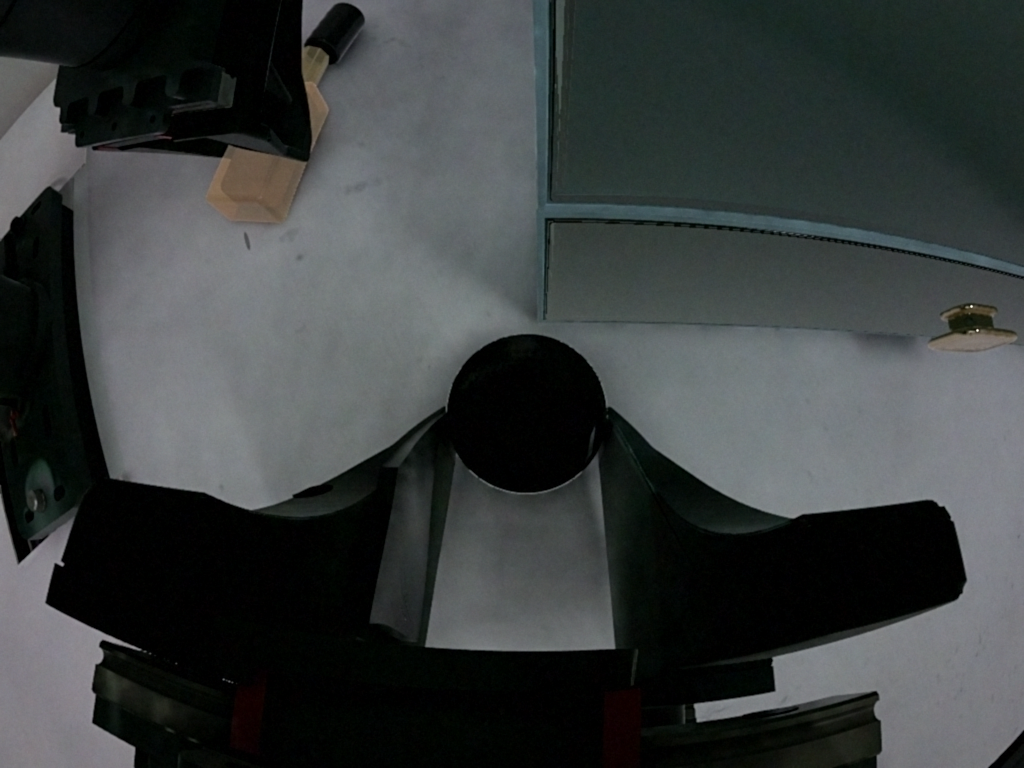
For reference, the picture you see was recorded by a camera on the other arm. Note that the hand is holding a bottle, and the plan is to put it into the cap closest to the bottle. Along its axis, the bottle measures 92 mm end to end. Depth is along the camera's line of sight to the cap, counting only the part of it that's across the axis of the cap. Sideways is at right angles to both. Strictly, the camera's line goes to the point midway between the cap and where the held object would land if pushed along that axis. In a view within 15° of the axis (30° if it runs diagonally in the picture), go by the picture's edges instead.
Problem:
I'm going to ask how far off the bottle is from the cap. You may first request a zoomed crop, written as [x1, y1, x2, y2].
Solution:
[260, 10, 360, 110]
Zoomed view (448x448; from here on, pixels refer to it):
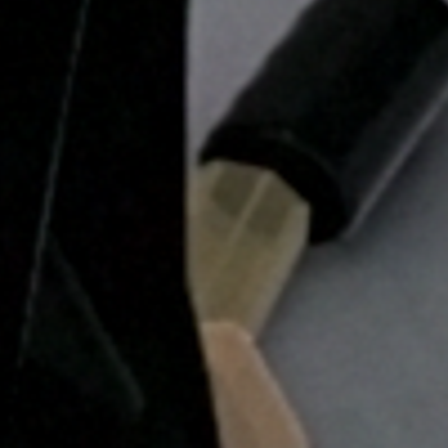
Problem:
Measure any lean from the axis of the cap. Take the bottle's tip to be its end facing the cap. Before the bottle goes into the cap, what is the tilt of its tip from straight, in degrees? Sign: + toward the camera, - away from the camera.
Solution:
-5°
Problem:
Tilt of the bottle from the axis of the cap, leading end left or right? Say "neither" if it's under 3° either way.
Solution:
Left
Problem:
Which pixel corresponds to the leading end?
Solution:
[243, 209]
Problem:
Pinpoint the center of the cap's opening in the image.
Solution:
[273, 190]
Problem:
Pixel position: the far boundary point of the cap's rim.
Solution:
[248, 226]
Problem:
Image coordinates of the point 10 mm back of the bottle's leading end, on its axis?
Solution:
[210, 270]
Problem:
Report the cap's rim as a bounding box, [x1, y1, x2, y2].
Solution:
[204, 136, 344, 241]
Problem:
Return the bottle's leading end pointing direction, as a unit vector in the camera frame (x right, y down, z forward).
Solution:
[0.18, -0.97, 0.14]
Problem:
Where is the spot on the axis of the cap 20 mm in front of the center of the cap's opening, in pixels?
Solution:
[189, 313]
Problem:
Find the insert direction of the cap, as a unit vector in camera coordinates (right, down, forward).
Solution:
[0.30, -0.95, 0.13]
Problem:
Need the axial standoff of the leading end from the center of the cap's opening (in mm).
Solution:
4 mm
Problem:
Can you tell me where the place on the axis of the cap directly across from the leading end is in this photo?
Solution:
[258, 211]
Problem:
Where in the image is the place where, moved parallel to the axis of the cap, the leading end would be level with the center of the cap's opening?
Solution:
[258, 187]
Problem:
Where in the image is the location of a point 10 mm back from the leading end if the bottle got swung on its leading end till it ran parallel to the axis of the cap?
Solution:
[201, 270]
